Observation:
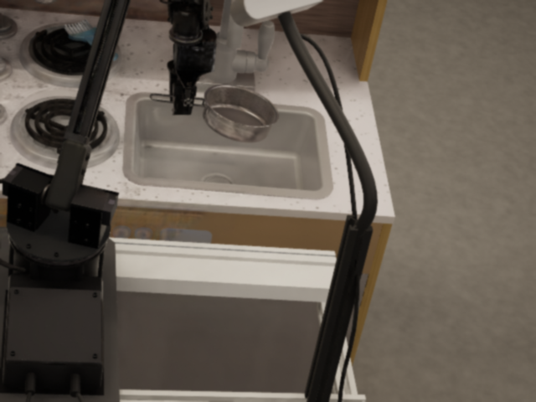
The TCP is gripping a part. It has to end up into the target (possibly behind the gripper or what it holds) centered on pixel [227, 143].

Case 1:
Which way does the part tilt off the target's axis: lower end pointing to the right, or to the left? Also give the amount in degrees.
8.0° left
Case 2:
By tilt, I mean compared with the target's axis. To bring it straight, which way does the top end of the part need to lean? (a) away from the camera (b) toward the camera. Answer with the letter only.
b
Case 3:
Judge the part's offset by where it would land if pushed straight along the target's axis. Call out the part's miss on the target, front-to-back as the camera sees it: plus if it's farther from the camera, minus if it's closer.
+7.1 mm
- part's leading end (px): (235, 124)
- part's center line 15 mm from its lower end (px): (238, 114)
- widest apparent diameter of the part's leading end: 67 px
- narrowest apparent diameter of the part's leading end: 32 px
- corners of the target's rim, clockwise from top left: (135, 96), (314, 112), (324, 191), (132, 175)
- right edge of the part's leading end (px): (267, 134)
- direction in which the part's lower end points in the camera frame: [-0.29, 0.81, 0.51]
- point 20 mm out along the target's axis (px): (229, 130)
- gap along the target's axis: 25.1 mm
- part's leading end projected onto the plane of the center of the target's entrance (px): (232, 140)
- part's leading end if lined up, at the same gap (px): (230, 127)
